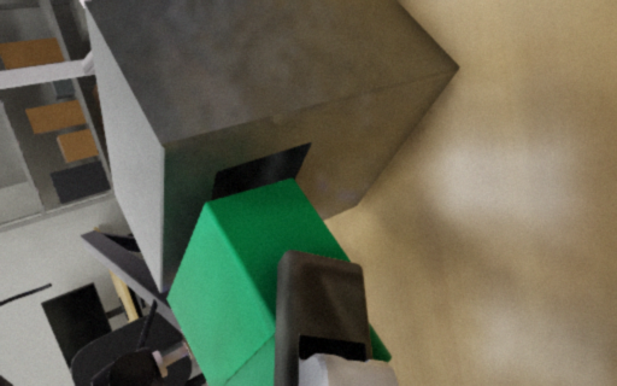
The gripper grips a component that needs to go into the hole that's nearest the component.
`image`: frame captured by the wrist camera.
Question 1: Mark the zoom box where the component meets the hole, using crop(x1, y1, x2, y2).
crop(70, 50, 360, 340)
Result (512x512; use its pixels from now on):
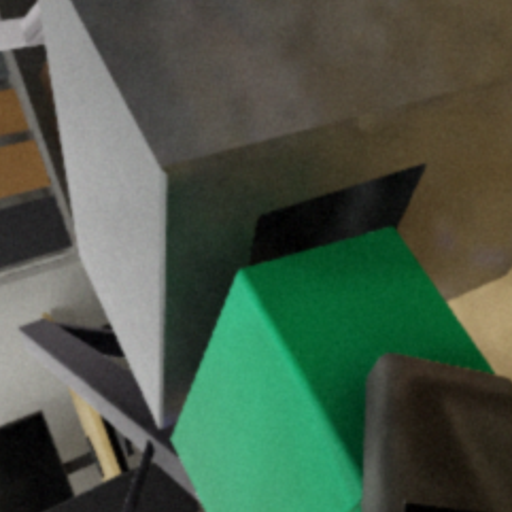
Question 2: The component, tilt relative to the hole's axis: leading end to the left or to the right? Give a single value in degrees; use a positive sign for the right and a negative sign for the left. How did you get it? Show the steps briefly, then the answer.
Leading end at [272, 341]
30 mm back along its center line: [351, 478]
If it were straight, that would be at [348, 480]
The difference has a component of 3.3 px to the right
At about 5.74 px/mm, that's 3.3 / 5.74 = 0.6 mm
Its rear end leans asin(0.6 / 30) = 1° that way, so its leading end points to the left
Answer: -1
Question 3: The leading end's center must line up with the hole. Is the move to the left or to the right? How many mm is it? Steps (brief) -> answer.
Leading end at [272, 341], hole at [315, 284]
Gap along the axis ≈ 6.8 mm
Pushed straight in, it lands at [257, 313]
Its miss has a component of 64.9 px to the left
Scale that way ≈ 5.11 px/mm
Offset = 64.9 / 5.11 = 12.7 mm
Answer: 12.7 mm right
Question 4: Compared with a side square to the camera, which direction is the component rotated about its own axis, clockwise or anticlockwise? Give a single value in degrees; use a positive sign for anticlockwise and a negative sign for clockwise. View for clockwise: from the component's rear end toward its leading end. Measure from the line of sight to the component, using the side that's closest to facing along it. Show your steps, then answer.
Across its leading end, its midline runs from [197, 369] to [338, 318]
Square to the camera, that would run from [199, 384] to [342, 301]
So it's rolled about 28° clockwise
Answer: -28
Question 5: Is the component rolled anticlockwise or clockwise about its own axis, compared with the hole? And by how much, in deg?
9 deg clockwise
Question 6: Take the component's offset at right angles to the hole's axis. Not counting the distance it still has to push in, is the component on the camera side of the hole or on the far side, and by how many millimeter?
On the camera side, 1.7 mm.
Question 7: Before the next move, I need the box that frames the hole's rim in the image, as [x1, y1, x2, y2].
[226, 162, 428, 380]
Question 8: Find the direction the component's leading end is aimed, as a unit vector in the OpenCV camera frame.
[-0.54, -0.77, 0.34]
